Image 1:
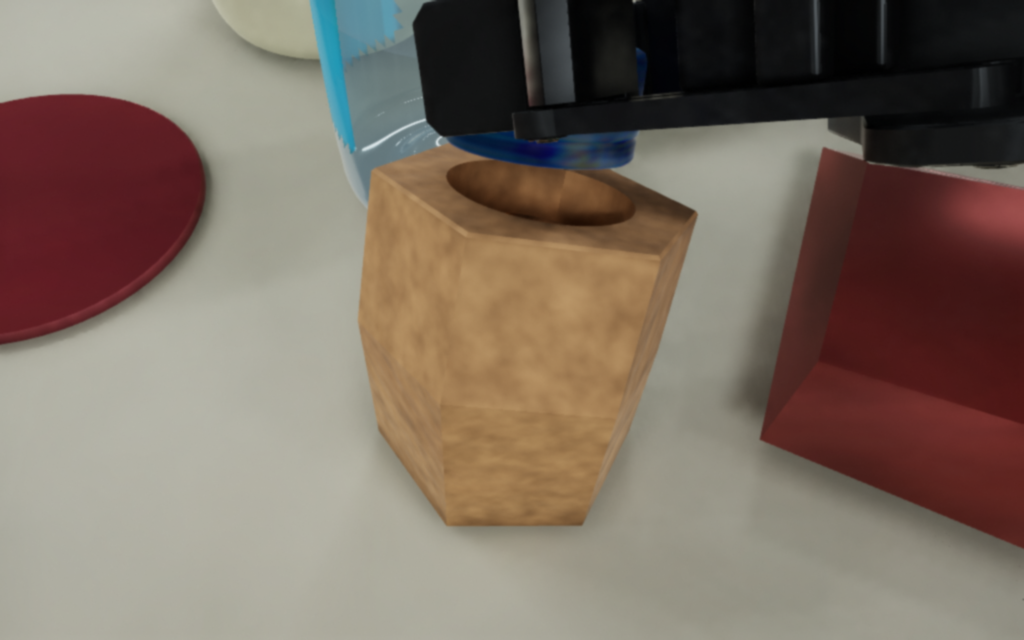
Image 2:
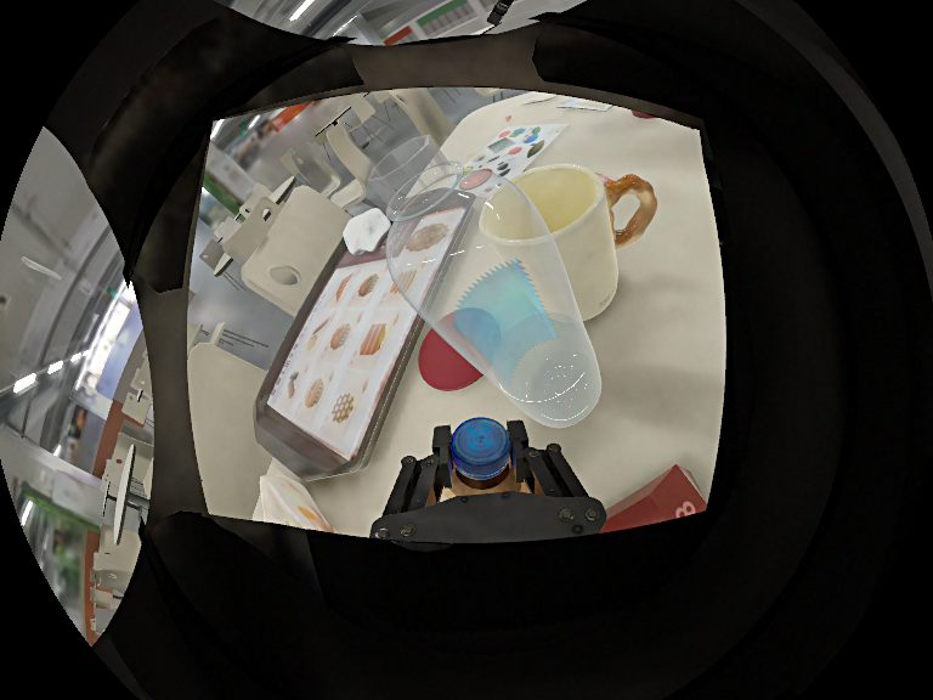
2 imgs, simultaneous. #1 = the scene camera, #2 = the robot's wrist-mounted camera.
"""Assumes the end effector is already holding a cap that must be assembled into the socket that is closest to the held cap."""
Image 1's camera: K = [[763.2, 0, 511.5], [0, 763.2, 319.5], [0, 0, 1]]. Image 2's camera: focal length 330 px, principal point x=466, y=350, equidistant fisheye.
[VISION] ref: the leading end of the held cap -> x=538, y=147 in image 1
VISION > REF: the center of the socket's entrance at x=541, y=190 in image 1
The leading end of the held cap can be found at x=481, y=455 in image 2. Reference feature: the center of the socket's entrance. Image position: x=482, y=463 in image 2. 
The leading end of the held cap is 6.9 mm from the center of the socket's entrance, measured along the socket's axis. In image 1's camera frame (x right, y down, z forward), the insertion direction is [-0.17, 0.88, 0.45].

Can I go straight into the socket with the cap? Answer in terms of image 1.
No. Swing the cap's back end 4° to the right and 3° nearer to the camera, pivoting on its leading end. Shift the cap 1.8 mm to the right and 0.5 mm nearer to the camera. Then slide it straight in.
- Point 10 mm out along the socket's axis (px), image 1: x=552, y=131
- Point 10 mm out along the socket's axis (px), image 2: x=481, y=456
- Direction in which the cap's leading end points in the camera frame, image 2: [0.06, 0.76, 0.65]
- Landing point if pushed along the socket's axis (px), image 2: x=481, y=460
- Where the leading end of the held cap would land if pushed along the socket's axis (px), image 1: x=531, y=187
